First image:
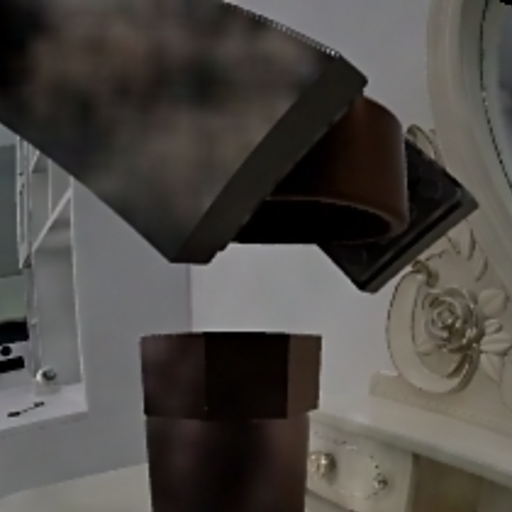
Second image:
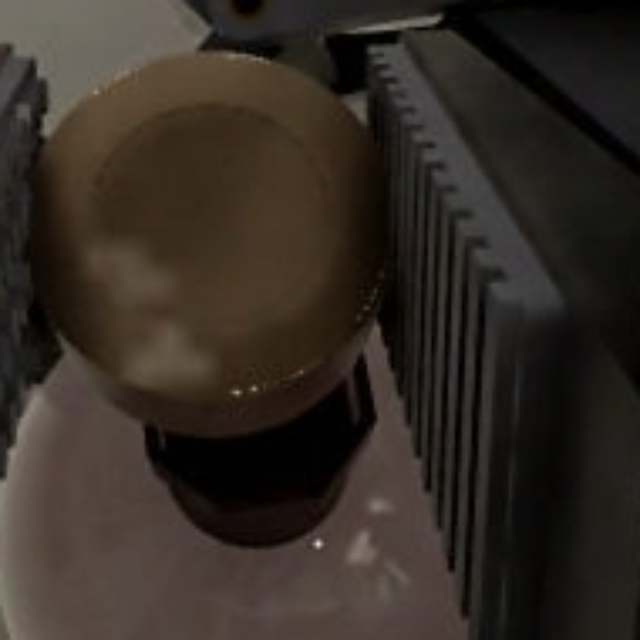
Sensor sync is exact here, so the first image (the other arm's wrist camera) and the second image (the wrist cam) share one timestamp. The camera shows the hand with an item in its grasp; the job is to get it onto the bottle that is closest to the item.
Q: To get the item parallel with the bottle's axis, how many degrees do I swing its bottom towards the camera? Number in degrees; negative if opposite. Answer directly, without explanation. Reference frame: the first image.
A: -1
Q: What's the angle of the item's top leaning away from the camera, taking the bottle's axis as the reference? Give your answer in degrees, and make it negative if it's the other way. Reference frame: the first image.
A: 1
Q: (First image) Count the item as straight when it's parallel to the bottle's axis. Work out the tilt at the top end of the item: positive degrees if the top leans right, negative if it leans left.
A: -2°
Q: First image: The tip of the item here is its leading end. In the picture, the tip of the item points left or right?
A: right
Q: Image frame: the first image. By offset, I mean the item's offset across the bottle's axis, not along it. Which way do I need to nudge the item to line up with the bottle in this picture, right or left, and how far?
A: Left, 7.3 mm
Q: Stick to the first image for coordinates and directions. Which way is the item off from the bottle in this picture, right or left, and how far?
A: Right, 7.3 mm
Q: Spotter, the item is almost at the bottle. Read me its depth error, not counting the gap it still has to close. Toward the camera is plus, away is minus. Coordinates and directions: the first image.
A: +1.3 mm
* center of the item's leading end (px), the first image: (285, 225)
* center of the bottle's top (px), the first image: (226, 331)
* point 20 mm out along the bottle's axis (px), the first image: (225, 188)
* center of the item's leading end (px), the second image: (214, 274)
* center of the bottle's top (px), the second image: (256, 390)
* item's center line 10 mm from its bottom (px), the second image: (211, 234)
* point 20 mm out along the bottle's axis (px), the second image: (254, 324)
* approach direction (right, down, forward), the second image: [0.01, 0.39, 0.92]
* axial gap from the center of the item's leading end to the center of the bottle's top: 14.3 mm
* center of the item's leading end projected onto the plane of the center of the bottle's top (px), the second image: (220, 325)
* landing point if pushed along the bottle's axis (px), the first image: (284, 332)
